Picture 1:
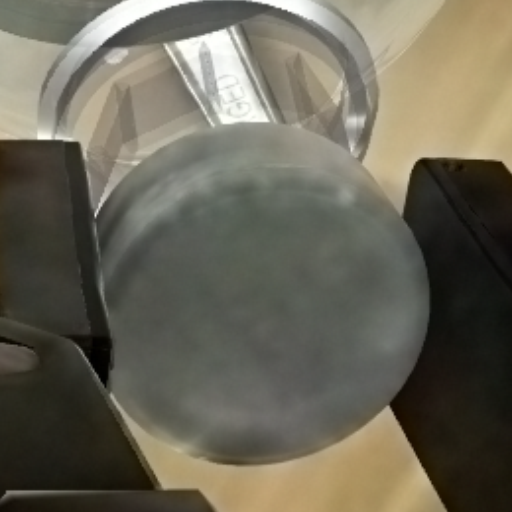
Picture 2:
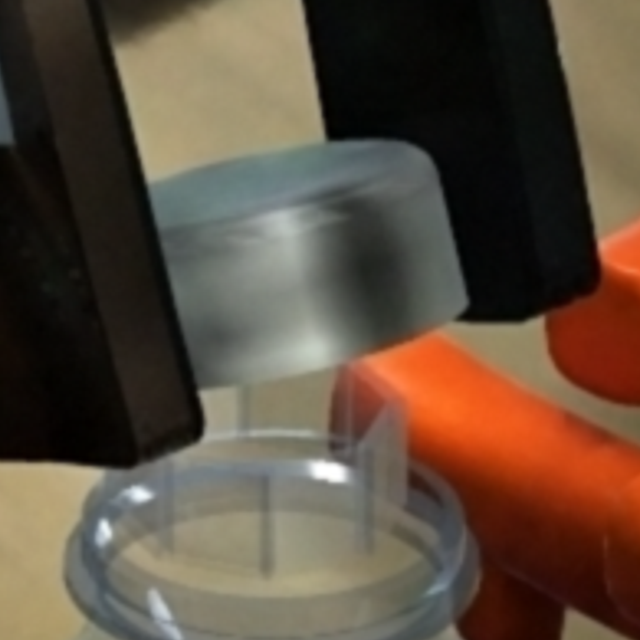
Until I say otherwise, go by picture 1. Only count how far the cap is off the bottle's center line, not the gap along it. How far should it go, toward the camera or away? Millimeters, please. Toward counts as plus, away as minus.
+2.6 mm

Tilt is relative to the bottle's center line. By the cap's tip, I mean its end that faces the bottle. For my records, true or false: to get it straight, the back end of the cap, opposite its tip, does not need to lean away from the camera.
False

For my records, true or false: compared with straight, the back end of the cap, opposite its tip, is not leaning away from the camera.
True

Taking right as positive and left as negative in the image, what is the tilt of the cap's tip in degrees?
-4°

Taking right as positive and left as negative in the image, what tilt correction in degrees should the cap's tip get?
4°
